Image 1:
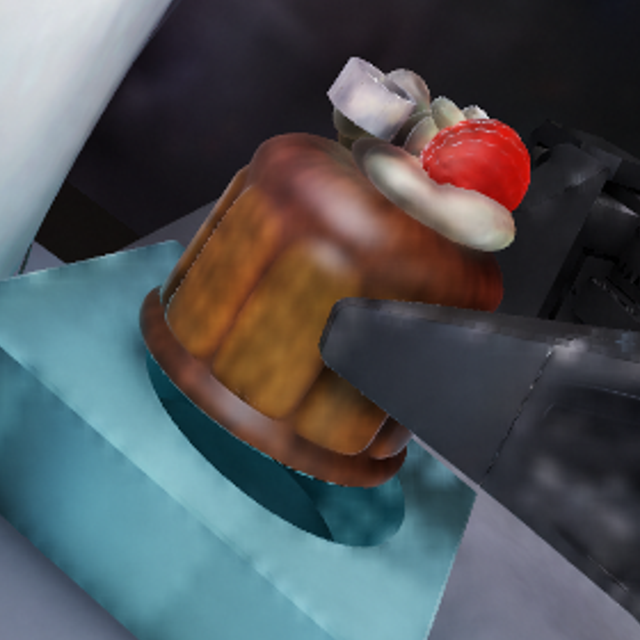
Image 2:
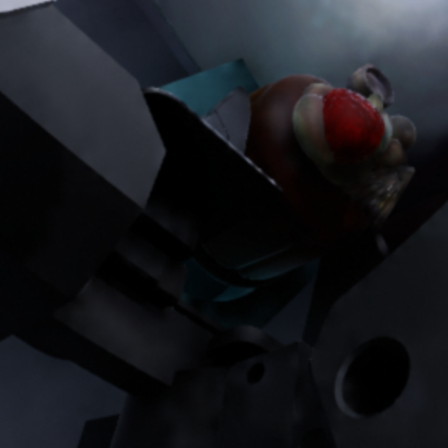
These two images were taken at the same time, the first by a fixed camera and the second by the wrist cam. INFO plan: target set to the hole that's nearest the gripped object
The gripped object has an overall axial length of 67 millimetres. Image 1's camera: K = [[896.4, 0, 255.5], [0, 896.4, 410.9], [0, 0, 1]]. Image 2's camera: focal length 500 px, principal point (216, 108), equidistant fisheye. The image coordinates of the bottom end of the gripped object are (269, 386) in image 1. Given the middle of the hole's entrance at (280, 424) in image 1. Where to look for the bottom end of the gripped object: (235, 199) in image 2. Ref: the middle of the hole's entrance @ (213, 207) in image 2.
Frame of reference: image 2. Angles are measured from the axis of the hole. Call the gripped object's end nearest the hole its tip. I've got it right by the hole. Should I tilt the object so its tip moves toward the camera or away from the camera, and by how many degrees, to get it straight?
Tip away from the camera, 4°
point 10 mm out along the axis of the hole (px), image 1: (308, 389)
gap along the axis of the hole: 4 mm
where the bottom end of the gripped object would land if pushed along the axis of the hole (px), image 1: (258, 401)
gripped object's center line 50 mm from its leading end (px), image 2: (349, 145)
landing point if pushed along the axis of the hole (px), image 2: (228, 203)
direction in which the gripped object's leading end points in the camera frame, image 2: [-0.63, 0.43, 0.65]
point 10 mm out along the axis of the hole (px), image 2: (231, 199)
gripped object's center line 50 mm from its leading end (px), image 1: (406, 178)
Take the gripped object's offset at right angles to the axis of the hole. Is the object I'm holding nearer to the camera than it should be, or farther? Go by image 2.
It's farther than it should be.
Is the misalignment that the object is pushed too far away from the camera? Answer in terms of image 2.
Yes
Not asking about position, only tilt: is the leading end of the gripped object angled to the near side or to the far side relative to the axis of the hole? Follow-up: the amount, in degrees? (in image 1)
near side, 1°
